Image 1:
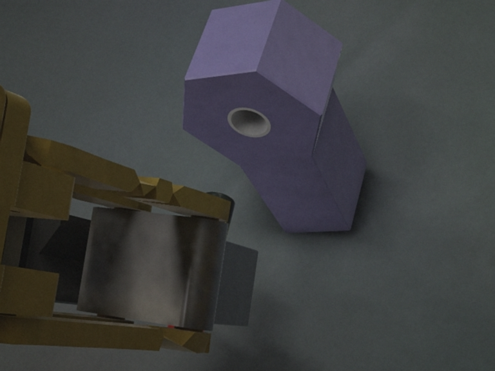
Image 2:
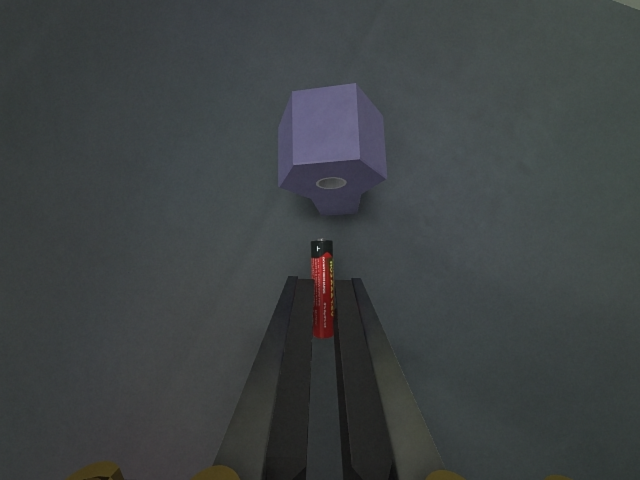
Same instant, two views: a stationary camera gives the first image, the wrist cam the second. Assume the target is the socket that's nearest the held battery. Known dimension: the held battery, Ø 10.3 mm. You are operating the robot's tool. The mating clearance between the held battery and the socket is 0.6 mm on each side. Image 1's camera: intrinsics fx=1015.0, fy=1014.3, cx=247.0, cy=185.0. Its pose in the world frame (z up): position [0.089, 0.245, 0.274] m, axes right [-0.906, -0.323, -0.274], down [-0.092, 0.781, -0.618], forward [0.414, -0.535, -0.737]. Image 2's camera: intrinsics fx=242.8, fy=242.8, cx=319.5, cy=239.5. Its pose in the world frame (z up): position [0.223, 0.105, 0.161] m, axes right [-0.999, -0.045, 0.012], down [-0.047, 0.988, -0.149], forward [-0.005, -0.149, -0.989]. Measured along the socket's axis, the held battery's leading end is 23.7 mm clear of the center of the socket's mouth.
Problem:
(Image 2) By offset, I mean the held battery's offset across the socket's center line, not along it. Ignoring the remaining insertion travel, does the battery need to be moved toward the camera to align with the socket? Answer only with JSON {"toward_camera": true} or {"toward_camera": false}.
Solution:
{"toward_camera": true}
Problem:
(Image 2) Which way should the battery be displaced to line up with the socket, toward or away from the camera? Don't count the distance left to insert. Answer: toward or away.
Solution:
toward
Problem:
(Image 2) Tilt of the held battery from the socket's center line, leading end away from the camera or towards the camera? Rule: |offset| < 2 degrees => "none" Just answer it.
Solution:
Towards
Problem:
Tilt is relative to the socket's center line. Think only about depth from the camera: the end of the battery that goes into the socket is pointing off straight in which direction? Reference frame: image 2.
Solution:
Toward the camera
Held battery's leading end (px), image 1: [219, 196]
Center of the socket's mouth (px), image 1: [249, 122]
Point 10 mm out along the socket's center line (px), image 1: [240, 147]
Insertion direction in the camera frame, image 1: [0.26, -0.79, 0.56]
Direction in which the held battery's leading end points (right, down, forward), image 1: [0.21, -0.88, 0.43]
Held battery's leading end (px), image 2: [321, 238]
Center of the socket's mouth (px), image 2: [331, 183]
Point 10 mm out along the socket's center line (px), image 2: [331, 205]
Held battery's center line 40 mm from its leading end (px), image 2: [323, 325]
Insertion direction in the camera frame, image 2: [-0.03, -0.99, 0.15]
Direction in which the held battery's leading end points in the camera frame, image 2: [-0.02, -1.00, -0.02]
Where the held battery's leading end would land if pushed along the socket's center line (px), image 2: [320, 188]
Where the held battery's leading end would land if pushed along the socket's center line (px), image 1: [240, 135]
